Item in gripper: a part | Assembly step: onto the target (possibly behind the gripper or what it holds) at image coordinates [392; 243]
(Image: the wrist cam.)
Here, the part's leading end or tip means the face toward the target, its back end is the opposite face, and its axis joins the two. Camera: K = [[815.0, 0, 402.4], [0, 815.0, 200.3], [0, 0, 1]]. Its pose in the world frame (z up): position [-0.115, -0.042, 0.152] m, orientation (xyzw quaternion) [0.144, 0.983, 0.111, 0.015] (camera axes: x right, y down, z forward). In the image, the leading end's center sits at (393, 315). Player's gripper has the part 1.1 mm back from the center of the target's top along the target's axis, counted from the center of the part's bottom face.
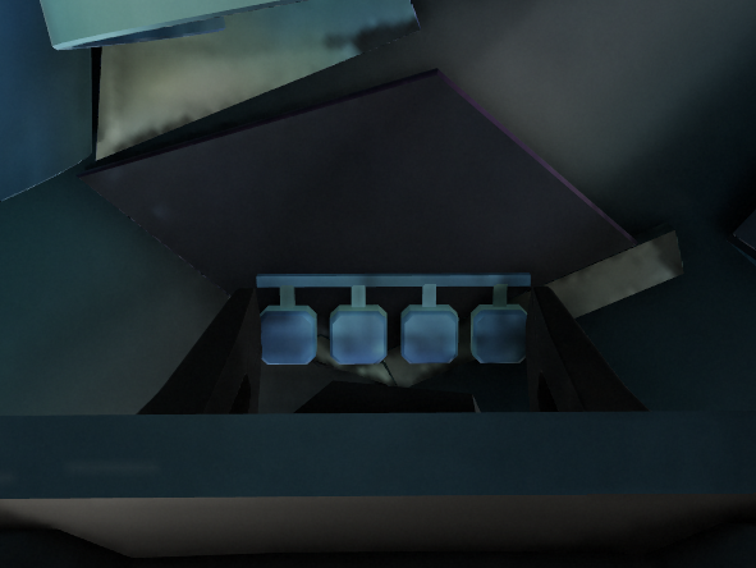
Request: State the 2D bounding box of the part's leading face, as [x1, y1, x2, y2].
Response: [257, 272, 529, 357]
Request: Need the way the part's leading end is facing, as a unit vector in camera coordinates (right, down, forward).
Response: [-0.02, -0.19, 0.98]
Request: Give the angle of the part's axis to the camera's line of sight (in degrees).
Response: 18.8 deg
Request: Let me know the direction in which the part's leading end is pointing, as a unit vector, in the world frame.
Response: [0.03, 0.03, -1.00]
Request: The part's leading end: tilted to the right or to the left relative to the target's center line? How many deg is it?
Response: left, 0.9 deg
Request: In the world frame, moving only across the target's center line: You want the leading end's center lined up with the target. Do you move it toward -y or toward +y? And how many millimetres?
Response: -y, 13.4 mm
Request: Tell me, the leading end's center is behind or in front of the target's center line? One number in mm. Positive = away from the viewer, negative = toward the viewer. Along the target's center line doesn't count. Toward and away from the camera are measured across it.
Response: 13.9
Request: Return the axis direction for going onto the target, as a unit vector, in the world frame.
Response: [0.00, 0.00, -1.00]
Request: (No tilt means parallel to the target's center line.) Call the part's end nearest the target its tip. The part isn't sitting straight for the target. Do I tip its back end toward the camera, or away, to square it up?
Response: Away
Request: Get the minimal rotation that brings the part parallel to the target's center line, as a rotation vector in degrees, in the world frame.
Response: [-2, 2, 0]
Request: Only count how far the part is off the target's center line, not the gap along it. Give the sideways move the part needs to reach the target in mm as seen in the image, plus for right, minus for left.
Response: -0.7 mm
